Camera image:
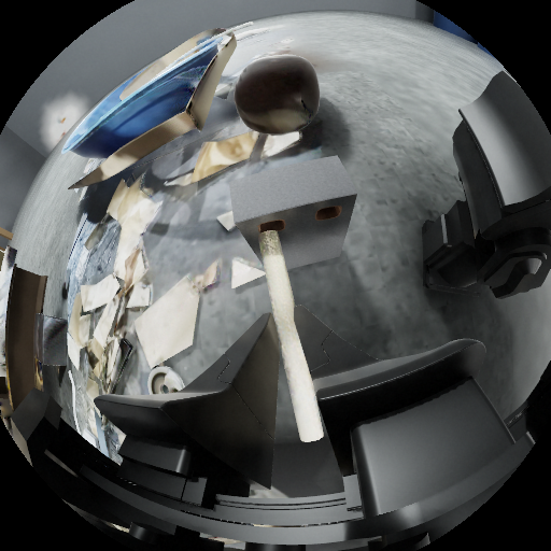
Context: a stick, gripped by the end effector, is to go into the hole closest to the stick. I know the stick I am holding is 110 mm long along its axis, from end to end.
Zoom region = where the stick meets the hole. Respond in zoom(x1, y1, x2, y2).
zoom(190, 210, 300, 320)
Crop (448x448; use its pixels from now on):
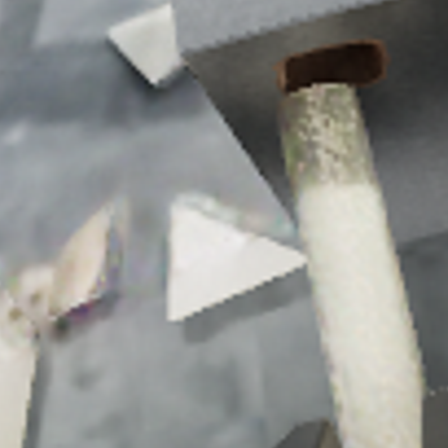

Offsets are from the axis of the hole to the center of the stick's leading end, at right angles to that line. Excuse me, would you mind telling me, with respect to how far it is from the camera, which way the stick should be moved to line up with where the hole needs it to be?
Nearer the camera

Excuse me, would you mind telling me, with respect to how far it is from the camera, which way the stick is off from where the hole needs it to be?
Too far from the camera

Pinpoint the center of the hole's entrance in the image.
(332, 70)

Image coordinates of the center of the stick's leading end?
(315, 98)

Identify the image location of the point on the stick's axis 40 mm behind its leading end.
(377, 381)

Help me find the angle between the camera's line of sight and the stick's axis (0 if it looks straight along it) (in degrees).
59.1 deg

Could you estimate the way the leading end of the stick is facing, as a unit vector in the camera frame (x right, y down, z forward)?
[-0.20, -0.92, 0.33]

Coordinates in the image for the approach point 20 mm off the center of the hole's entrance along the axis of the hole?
(363, 205)

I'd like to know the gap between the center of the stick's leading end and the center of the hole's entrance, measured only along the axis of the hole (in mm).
1 mm

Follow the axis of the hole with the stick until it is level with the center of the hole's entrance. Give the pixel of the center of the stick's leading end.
(313, 90)
